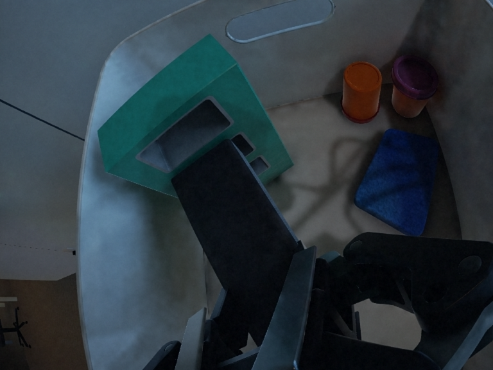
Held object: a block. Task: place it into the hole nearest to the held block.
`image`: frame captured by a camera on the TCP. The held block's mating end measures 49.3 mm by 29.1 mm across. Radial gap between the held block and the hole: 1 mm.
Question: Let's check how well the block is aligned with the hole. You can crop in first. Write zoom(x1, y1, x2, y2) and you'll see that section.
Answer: zoom(60, 90, 340, 370)
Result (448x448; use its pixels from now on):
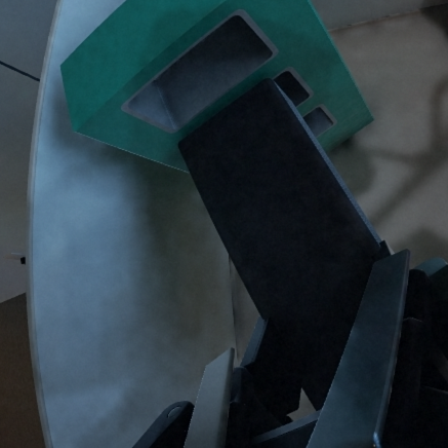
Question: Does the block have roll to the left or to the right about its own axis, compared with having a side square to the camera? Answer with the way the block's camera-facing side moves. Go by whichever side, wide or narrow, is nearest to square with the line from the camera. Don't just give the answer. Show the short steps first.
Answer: Across its leading end, its midline runs from [192, 150] to [279, 87]
Square to the camera, that would run from [186, 146] to [282, 92]
So it's rolled about 13° to the left
Answer: Left
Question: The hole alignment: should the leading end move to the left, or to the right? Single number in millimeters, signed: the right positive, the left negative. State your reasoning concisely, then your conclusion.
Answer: Leading end at [234, 119], hole at [254, 116]
Gap along the axis ≈ 0.6 mm
Pushed straight in, it lands at [233, 118]
Its miss has a component of 19.1 px to the left
Scale that way ≈ 2.22 px/mm
Offset = 19.1 / 2.22 = 8.6 mm
Answer: 8.6
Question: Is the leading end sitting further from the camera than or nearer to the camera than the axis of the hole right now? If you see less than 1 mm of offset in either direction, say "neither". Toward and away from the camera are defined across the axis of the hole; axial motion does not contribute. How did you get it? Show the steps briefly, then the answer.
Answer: Leading end at [234, 119], hole at [254, 116]
Gap along the axis ≈ 0.6 mm
Pushed straight in, it lands at [233, 118]
Its miss has a component of 8.7 px nearer to the camera
Scale that way ≈ 1.14 px/mm
Offset = 8.7 / 1.14 = 7.6 mm
Answer: Nearer
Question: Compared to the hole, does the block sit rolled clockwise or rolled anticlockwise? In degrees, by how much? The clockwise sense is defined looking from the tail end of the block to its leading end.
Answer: Clockwise, 2°
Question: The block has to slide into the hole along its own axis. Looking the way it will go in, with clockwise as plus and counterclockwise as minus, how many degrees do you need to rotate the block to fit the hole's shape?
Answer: -2°
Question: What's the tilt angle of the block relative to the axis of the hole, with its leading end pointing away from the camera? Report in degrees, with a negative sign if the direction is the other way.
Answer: 0
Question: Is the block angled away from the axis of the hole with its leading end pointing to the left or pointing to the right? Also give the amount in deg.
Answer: Left, 1°
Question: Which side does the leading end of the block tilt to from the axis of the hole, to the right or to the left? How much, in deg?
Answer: Left, 1°
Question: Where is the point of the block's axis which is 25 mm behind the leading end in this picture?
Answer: [259, 164]
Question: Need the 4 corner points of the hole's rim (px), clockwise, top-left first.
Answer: [193, 139], [287, 69], [310, 96], [228, 155]
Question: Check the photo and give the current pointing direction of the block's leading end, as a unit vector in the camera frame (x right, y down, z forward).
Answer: [-0.49, -0.79, 0.38]
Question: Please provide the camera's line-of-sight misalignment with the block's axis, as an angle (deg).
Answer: 59°
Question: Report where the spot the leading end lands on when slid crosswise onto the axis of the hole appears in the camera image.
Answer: [255, 117]
